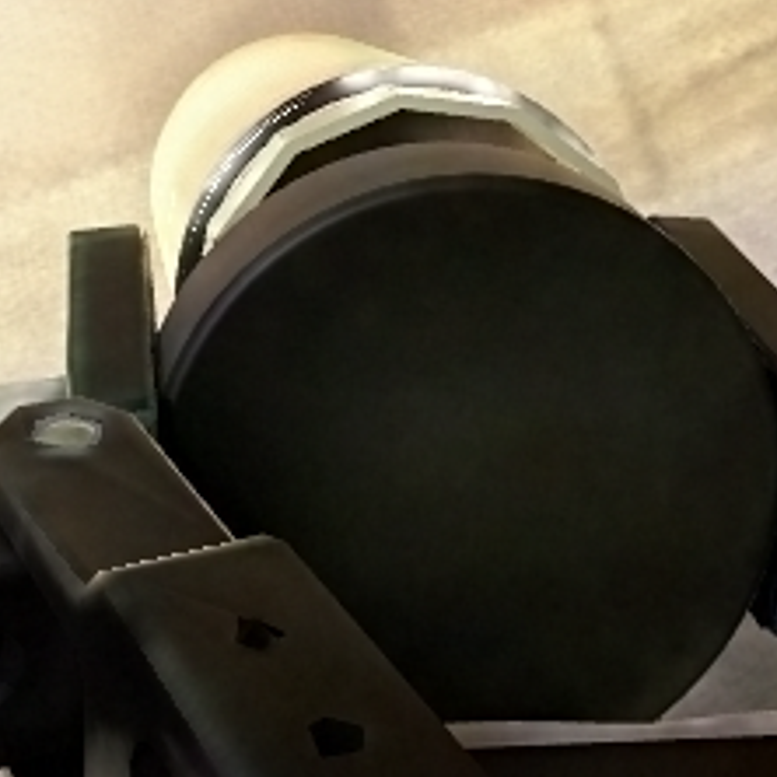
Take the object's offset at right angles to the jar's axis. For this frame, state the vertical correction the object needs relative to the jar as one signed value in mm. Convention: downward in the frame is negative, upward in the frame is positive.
+4.9 mm

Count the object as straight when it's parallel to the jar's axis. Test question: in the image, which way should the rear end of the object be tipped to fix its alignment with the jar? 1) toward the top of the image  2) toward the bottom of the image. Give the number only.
1

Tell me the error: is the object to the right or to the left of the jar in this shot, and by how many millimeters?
To the left, 3.1 millimeters

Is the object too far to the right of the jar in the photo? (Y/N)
N
